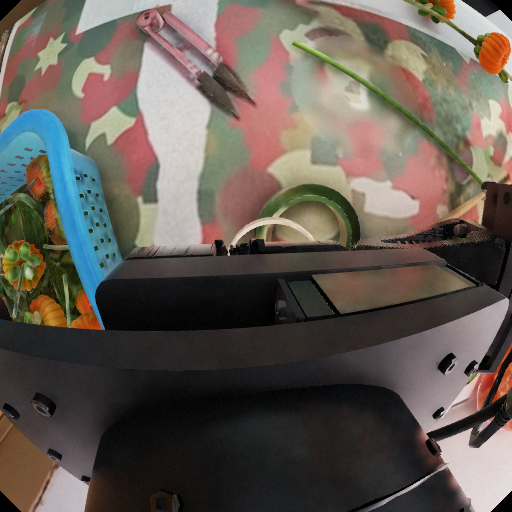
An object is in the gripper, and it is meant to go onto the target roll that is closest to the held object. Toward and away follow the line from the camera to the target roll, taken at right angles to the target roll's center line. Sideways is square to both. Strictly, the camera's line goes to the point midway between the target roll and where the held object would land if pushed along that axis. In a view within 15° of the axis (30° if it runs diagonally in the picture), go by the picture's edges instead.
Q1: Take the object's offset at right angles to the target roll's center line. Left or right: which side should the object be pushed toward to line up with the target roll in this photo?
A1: right
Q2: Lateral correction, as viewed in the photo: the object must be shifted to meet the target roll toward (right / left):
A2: Right
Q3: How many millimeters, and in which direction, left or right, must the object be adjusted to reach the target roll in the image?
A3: 24 mm, right
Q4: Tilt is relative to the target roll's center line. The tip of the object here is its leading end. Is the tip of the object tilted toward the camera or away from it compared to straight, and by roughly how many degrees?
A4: Away from the camera, 4°
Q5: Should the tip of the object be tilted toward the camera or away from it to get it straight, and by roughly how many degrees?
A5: Toward the camera, 4°
